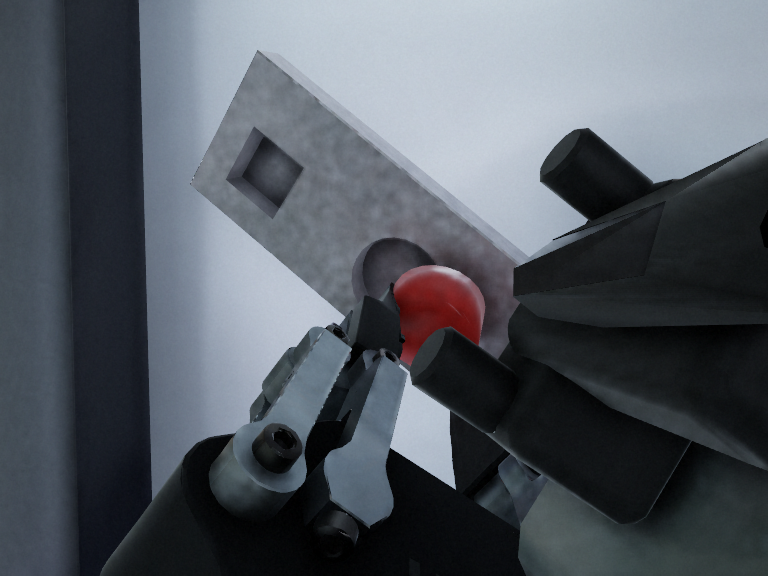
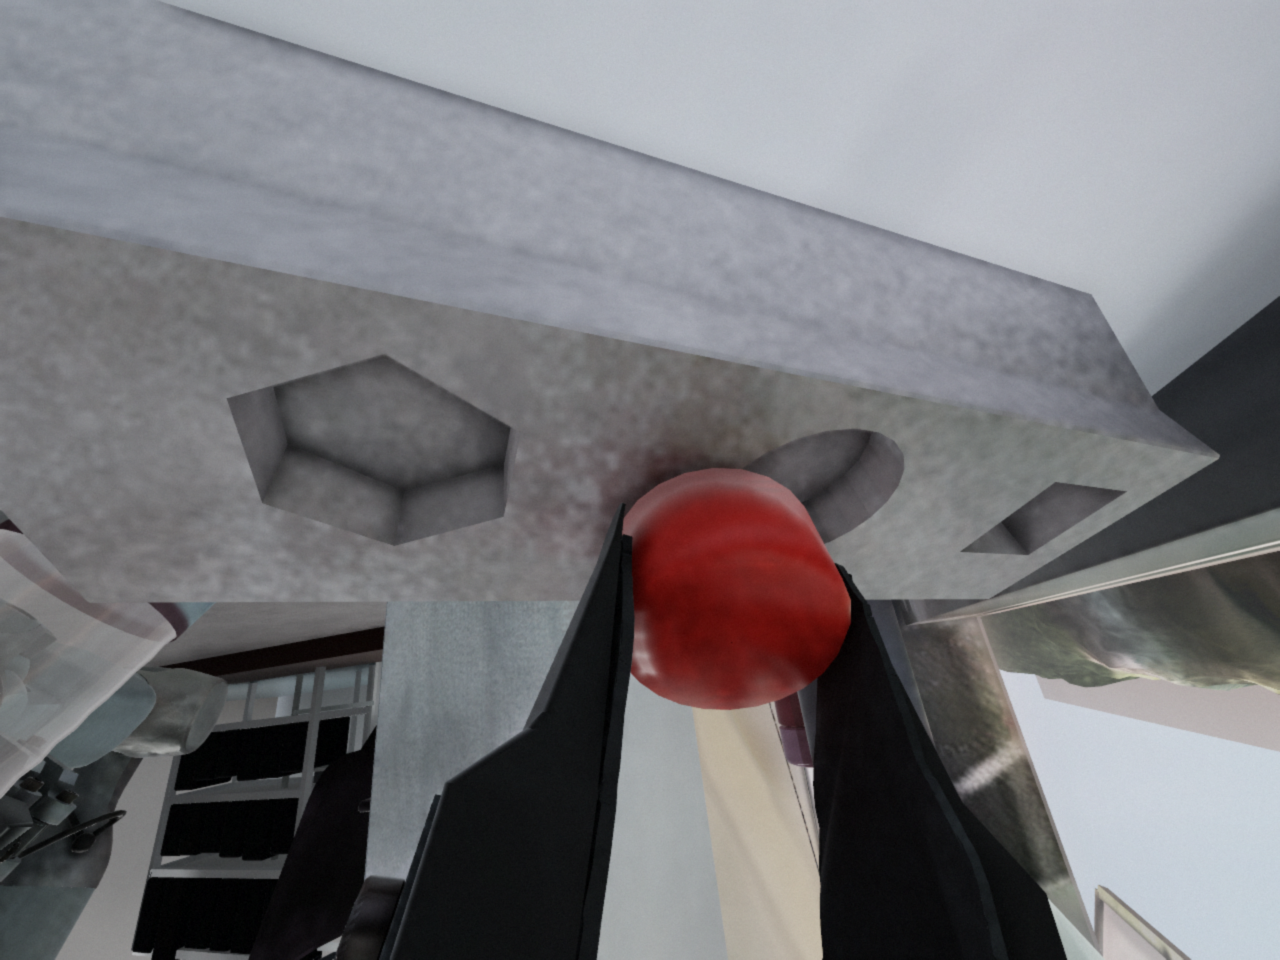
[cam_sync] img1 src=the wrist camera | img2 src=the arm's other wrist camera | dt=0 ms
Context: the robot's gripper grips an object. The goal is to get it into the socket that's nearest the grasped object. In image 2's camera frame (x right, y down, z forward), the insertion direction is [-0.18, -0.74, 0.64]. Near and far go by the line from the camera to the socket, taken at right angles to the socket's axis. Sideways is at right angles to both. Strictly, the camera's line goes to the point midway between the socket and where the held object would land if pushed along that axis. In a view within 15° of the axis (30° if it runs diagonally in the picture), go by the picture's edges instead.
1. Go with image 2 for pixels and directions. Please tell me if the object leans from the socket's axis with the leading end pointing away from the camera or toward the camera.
Away
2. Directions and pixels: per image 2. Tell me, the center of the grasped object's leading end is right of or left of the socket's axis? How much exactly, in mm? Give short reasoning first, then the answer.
Leading end at x=713, y=553, socket at x=803, y=503
Gap along the axis ≈ 5.8 mm
Pushed straight in, it lands at x=704, y=524
Its miss has a component of 100.3 px left
Scale that way ≈ 6.14 px/mm
Offset = 100.3 / 6.14 = 16.3 mm
Answer: Left, 16.3 mm
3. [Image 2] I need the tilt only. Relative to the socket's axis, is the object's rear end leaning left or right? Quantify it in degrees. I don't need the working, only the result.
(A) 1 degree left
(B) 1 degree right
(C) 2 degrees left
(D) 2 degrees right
C
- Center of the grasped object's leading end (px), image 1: x=437, y=303
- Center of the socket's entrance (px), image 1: x=395, y=284
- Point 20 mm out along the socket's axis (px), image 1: x=375, y=302
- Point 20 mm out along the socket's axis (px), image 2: x=860, y=614
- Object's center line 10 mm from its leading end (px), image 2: x=723, y=599
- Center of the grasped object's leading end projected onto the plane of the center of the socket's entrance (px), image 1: x=442, y=298
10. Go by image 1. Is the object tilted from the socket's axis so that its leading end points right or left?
Left
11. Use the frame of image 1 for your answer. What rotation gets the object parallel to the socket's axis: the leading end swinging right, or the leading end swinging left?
Right
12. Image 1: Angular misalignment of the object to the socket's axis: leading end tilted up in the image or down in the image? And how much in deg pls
Up, 20 degrees
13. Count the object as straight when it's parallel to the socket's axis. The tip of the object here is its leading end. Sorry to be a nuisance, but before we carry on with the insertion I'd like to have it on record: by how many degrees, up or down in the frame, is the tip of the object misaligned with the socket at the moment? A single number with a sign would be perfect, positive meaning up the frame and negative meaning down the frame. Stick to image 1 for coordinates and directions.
+20°
